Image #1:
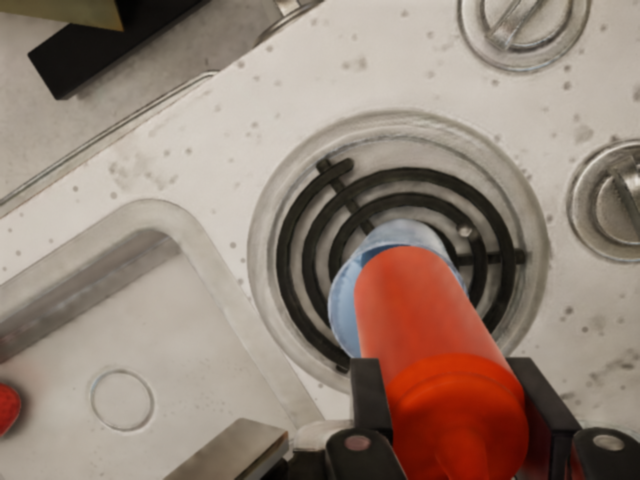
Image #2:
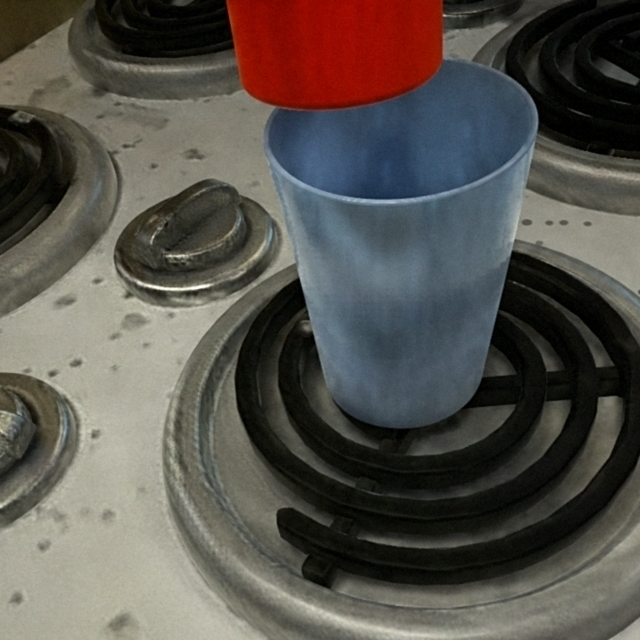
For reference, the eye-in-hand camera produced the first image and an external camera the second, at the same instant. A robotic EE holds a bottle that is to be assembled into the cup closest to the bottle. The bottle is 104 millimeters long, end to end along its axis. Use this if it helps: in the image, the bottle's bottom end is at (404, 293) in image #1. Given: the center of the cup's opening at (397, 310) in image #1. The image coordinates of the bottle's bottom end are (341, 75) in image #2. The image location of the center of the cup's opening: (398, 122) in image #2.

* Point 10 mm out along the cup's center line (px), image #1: (397, 319)
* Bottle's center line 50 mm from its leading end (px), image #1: (428, 362)
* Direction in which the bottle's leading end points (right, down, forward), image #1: [-0.01, -0.27, 0.96]
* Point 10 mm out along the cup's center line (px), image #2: (395, 67)
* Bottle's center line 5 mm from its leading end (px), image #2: (338, 43)
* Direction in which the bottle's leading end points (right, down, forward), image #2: [0.11, 0.75, 0.66]
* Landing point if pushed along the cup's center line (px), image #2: (347, 133)
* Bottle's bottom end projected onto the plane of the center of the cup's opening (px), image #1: (404, 285)
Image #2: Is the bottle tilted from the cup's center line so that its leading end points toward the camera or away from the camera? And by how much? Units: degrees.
Toward, 9°
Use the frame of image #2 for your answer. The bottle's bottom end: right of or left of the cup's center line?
Left
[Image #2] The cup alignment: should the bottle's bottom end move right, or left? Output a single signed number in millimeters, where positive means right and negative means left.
+9.1
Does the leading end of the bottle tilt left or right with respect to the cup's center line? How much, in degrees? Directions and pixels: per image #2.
Left, 1°
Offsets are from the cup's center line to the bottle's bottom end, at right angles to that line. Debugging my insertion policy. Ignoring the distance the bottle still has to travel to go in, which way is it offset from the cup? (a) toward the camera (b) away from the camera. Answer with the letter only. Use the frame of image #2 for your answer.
a
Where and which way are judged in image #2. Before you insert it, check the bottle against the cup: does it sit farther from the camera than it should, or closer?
Closer
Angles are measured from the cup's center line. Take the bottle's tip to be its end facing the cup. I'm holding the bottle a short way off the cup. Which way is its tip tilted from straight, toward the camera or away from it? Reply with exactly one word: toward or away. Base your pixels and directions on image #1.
toward
